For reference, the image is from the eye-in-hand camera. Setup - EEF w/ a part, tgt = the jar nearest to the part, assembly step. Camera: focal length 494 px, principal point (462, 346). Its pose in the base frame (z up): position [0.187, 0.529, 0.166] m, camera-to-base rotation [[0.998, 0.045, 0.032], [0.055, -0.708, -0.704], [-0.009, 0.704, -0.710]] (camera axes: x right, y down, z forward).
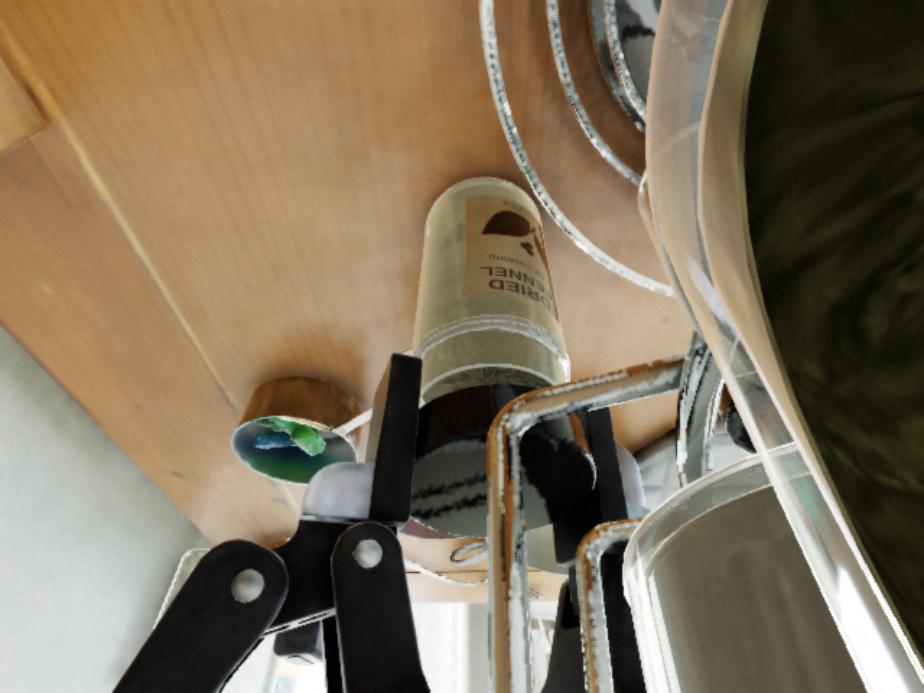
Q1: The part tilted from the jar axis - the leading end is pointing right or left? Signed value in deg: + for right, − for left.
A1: -4
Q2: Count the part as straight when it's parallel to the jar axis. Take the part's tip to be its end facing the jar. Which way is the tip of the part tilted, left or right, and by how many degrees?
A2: Left, 4 degrees
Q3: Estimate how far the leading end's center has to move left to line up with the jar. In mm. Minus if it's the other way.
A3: 0
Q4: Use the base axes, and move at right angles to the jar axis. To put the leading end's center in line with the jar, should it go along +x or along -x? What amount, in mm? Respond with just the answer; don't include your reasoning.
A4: 0 mm
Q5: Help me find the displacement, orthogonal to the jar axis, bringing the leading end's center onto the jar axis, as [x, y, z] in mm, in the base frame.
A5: [0.2, 0.3, 0.0]
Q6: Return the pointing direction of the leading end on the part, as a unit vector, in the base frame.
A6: [-0.06, -0.03, -1.00]
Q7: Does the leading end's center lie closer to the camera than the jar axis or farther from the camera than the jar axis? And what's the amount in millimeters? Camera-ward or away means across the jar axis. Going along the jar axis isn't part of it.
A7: 0 mm
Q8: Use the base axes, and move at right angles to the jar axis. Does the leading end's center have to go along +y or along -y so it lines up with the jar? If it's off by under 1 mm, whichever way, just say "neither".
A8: neither
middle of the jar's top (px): (490, 417)
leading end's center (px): (490, 446)
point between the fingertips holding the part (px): (490, 389)
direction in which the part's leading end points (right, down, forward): [-0.05, -0.69, 0.73]
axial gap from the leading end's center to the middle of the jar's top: 8 mm
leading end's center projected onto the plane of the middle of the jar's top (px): (489, 418)
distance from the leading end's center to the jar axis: 0 mm
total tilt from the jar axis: 4 degrees
